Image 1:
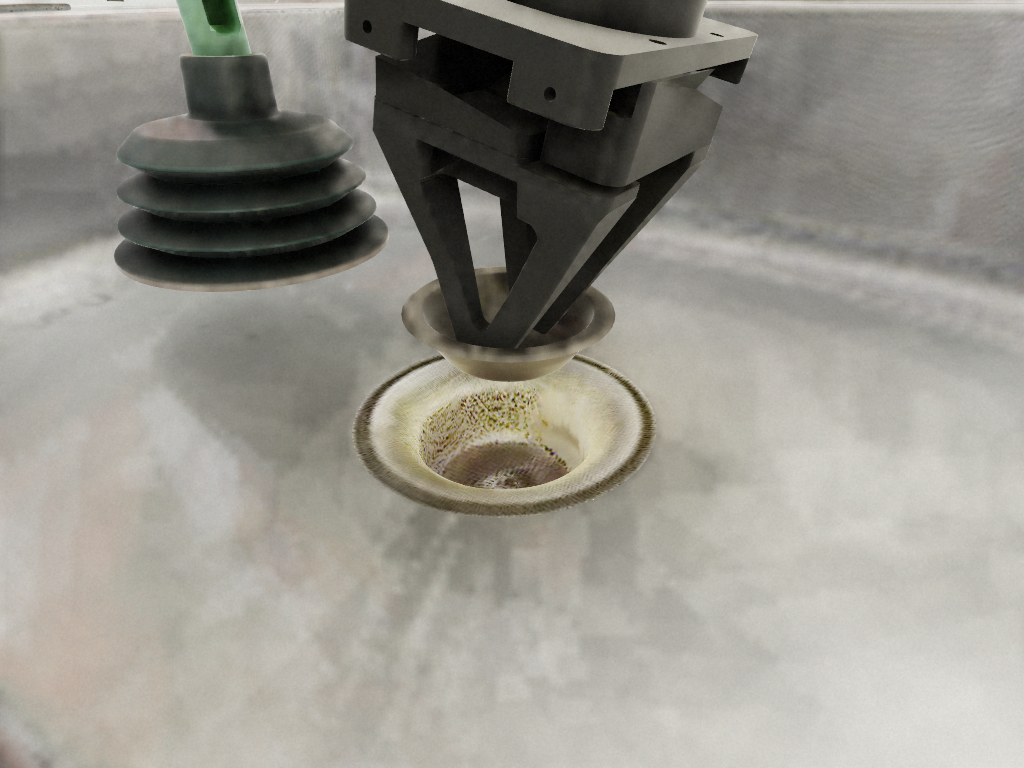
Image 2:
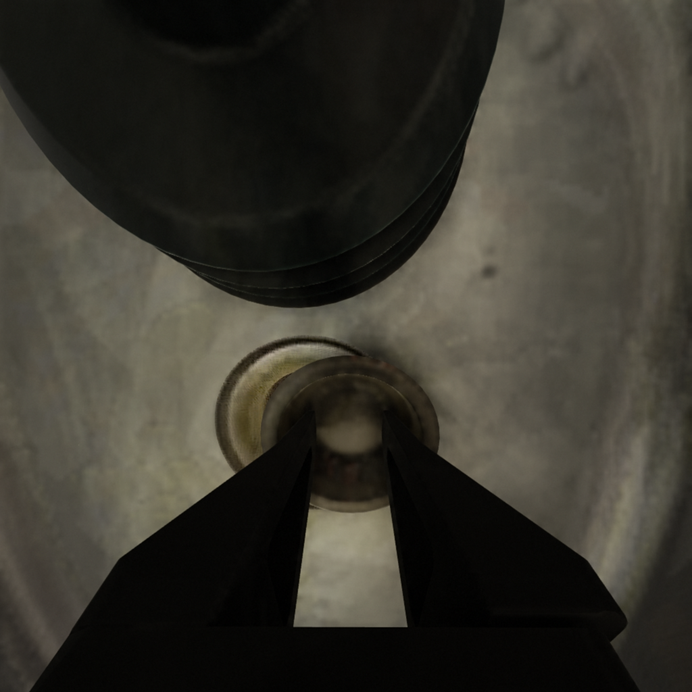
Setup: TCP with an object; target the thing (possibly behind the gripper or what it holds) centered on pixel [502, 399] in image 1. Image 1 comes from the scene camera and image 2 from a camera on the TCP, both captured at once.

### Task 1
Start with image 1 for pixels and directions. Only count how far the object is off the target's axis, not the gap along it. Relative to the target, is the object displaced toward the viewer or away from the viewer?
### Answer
Away from the viewer

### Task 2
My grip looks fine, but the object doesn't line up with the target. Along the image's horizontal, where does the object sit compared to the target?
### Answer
To the right of it.
